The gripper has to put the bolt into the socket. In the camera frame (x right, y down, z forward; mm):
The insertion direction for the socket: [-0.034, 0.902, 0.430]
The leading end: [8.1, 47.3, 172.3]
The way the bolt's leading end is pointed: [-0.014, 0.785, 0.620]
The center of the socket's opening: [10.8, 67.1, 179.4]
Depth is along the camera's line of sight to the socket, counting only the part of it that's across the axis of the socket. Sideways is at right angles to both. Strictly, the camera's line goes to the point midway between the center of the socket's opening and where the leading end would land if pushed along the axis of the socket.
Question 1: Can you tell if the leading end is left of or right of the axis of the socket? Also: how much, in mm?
Left, 3.5 mm
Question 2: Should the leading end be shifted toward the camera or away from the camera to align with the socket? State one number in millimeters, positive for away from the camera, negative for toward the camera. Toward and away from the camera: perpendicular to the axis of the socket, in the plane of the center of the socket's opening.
-1.7
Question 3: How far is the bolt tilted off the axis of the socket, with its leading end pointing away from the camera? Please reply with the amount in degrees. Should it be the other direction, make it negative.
+13
